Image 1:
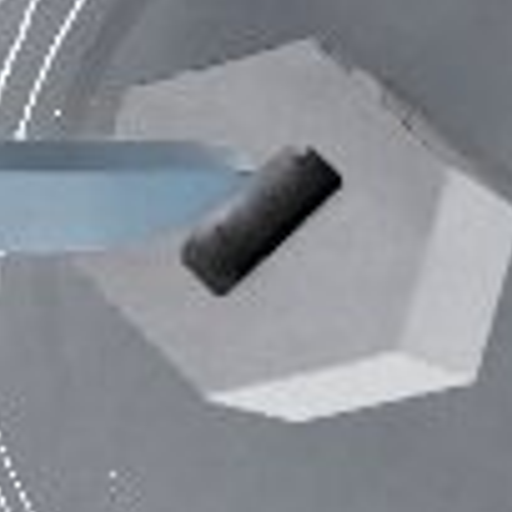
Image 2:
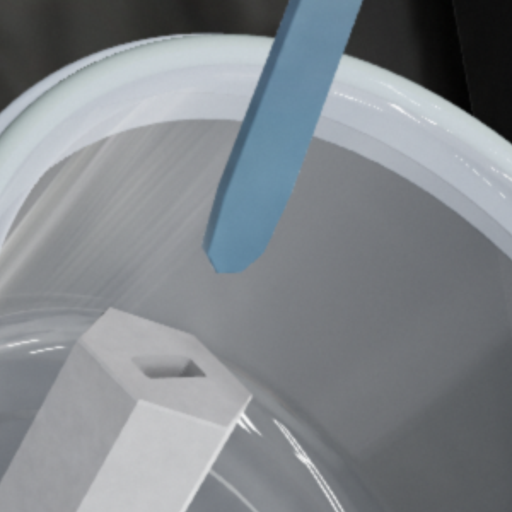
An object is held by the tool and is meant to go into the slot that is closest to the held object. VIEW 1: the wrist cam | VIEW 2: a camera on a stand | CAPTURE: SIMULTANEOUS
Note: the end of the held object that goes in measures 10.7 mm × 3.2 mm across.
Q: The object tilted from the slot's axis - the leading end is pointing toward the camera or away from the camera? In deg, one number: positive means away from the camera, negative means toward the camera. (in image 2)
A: 7
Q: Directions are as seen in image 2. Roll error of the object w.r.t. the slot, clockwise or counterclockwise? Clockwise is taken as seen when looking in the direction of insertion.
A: clockwise
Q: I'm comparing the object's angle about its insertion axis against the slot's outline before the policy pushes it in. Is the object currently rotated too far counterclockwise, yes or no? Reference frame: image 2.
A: No.
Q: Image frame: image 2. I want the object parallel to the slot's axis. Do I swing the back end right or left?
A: right
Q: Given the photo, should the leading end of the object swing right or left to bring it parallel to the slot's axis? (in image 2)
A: left
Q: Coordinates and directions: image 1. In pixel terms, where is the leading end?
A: (209, 193)
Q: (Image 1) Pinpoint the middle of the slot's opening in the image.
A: (258, 217)
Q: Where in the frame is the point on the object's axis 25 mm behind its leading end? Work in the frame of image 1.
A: (55, 188)
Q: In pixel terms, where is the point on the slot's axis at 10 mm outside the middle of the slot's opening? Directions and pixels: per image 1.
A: (228, 203)
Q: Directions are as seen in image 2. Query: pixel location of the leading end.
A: (224, 269)
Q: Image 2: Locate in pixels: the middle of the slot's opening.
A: (167, 366)
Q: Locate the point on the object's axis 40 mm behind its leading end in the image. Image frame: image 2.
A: (313, 16)
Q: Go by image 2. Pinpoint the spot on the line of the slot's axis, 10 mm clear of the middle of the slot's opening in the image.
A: (199, 309)
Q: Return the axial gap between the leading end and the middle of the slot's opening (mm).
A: 17 mm
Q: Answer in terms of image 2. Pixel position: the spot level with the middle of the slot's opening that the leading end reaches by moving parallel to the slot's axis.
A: (169, 367)
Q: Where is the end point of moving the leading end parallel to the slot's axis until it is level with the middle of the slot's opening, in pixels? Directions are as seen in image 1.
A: (263, 217)
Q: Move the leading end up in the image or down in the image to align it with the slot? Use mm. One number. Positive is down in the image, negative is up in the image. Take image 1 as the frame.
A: 0
